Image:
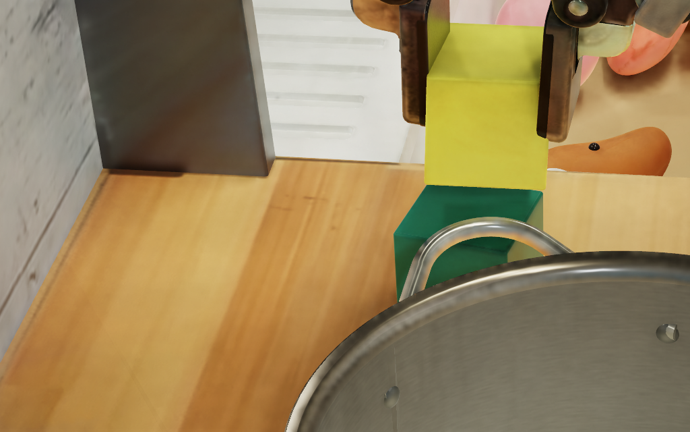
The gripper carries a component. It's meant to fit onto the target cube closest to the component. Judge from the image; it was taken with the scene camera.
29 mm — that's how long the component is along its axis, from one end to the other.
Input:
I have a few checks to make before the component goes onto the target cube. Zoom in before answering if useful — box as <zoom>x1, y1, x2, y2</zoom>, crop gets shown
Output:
<zoom>330, 0, 620, 290</zoom>
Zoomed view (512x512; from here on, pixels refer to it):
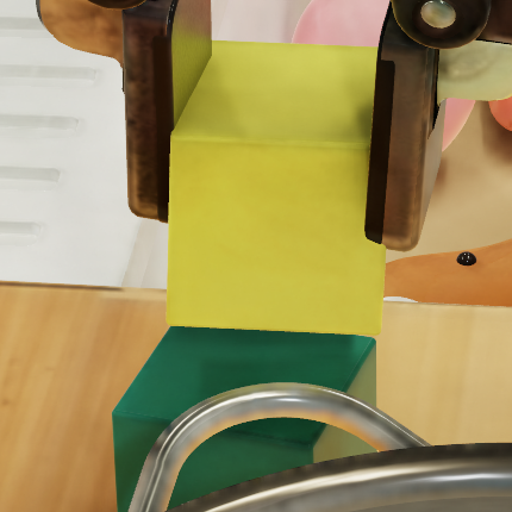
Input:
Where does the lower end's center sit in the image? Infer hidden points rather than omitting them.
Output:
(276, 278)
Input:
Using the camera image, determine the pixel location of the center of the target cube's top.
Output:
(245, 373)
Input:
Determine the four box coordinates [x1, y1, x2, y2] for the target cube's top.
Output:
[108, 303, 378, 447]
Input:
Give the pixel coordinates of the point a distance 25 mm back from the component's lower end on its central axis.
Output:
(283, 118)
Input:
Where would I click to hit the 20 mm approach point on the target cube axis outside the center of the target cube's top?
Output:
(241, 250)
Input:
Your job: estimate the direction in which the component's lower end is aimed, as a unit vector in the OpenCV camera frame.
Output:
[0.00, 0.85, 0.53]
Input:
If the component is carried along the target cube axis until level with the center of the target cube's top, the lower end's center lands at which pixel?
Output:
(278, 364)
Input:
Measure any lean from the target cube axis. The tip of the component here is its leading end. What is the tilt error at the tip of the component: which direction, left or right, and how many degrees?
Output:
Left, 3°
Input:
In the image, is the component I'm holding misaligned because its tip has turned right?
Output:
No
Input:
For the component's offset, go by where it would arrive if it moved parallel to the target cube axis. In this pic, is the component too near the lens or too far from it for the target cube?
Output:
Too far
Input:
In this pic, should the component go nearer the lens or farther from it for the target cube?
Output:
Nearer
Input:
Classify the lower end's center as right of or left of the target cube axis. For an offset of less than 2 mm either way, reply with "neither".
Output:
Right
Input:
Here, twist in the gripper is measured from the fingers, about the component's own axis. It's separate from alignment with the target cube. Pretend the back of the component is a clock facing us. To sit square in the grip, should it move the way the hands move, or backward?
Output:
It should move the way the hands move, 10°.
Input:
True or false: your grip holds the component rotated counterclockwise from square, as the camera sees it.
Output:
True
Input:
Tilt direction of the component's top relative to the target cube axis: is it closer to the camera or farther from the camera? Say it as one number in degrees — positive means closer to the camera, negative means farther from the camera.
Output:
-1
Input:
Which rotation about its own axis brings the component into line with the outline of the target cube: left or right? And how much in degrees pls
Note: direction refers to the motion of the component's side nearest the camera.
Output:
Left, 17°
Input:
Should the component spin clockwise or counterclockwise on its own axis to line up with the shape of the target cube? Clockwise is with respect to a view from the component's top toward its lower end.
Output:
Clockwise
